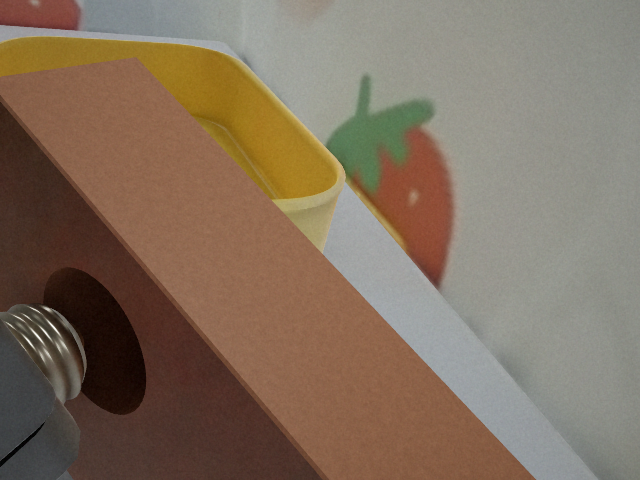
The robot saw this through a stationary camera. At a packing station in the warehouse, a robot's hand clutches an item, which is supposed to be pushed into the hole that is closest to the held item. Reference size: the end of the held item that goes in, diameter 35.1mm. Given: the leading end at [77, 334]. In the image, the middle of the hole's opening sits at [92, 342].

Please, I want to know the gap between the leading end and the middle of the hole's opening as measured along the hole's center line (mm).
0.0 mm

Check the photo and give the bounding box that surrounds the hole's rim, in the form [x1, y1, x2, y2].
[43, 267, 145, 414]

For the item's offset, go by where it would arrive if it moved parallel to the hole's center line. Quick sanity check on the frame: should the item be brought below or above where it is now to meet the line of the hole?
Below

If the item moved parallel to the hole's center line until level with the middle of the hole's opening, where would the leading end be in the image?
[77, 334]

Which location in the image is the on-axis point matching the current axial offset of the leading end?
[91, 342]

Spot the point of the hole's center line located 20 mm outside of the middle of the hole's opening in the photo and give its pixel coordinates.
[10, 383]

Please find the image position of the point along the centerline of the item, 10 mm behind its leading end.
[38, 355]

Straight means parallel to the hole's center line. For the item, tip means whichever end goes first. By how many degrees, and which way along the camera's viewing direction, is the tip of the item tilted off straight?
1.9° toward the camera

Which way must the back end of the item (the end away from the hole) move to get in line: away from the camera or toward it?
Toward it

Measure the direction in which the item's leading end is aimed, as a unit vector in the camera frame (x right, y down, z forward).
[0.60, -0.36, 0.72]

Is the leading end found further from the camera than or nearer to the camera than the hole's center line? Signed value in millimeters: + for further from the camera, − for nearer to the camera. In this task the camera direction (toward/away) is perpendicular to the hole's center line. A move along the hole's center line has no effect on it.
4.6

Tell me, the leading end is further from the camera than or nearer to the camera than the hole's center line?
further

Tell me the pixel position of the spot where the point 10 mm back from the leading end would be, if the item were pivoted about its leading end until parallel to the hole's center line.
[38, 353]
